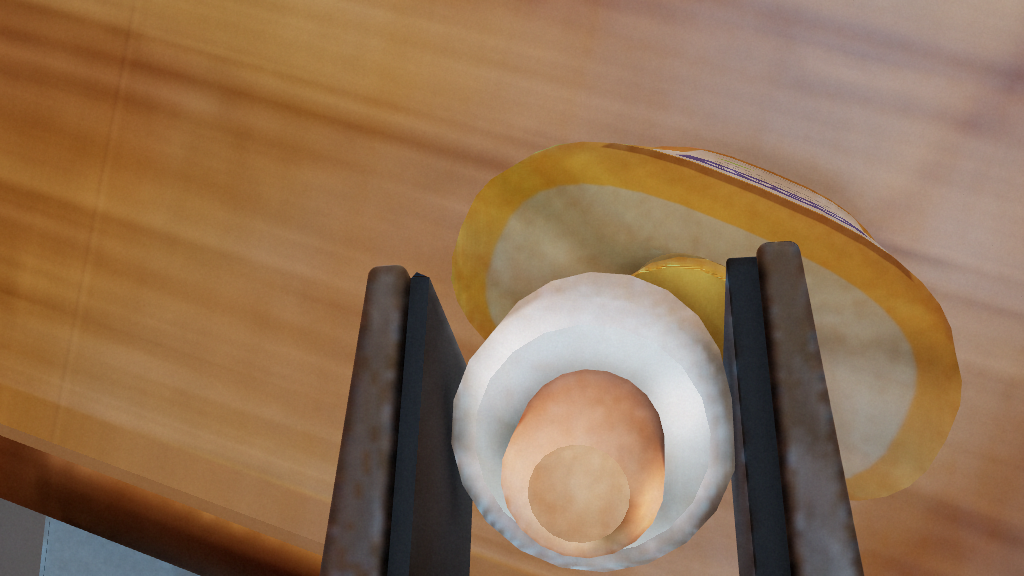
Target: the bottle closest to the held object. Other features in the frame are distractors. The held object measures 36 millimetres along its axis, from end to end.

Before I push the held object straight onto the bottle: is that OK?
Not yet. Swing the held object's tail end 6 deg to the left, pivoting on its leading end. Shift the held object 8.2 mm to the right and 2.9 mm toward the top of the picture. Then push it straight on.
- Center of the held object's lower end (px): (601, 396)
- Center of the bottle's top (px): (674, 364)
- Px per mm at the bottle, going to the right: 7.8
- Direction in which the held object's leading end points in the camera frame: [0.14, -0.15, 0.98]
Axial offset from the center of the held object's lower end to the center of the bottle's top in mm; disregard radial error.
Unclear from nearly end-on: about 0 to 14 mm. A side view would help.
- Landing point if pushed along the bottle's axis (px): (611, 383)
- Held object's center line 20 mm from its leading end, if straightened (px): (570, 436)
